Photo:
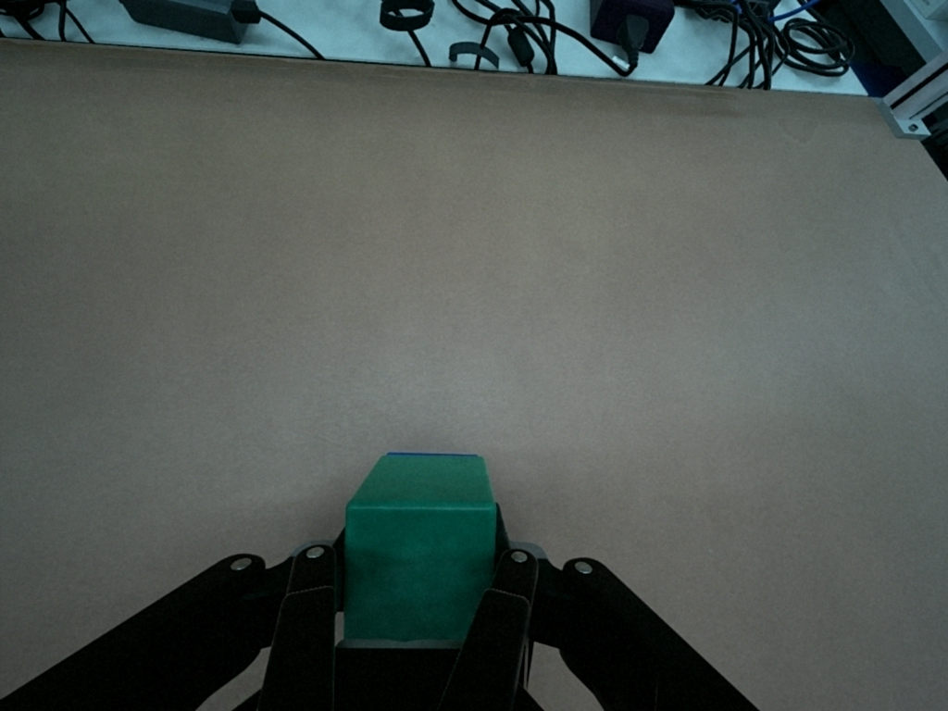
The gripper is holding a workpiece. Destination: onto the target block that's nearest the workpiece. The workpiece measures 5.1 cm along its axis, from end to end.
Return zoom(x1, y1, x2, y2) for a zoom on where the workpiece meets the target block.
zoom(310, 410, 510, 610)
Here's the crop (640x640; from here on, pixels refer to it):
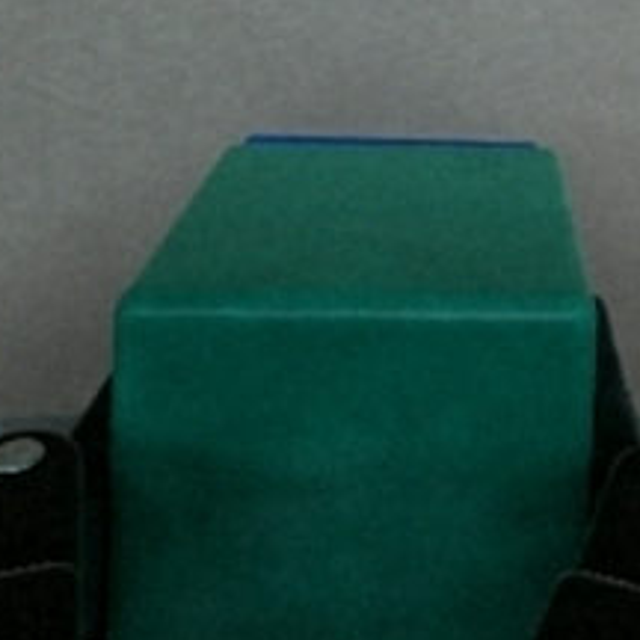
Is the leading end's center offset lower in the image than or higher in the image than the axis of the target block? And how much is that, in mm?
0.1 mm lower
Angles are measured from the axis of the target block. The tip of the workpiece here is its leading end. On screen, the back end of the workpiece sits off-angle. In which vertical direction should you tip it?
Up
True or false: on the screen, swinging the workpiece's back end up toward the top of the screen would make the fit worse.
False
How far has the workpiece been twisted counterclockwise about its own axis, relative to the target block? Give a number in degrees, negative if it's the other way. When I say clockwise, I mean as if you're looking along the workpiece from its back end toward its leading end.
+2
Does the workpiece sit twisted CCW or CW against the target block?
It sits twisted 2° CCW.
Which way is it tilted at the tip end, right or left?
right
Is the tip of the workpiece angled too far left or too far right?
Too far right
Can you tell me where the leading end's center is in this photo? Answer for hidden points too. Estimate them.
[389, 307]
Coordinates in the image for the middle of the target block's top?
[386, 297]
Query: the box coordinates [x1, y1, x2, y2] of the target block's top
[208, 135, 542, 472]
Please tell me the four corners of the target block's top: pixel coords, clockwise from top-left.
[241, 135], [542, 143], [537, 466], [208, 472]
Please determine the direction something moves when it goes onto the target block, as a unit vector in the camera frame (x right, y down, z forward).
[-0.16, 0.30, 0.94]
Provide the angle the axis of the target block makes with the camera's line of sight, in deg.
6
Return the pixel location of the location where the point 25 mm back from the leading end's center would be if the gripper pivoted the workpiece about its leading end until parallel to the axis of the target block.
[397, 331]
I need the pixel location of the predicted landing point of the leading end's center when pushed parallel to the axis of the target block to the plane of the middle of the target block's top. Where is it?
[385, 298]
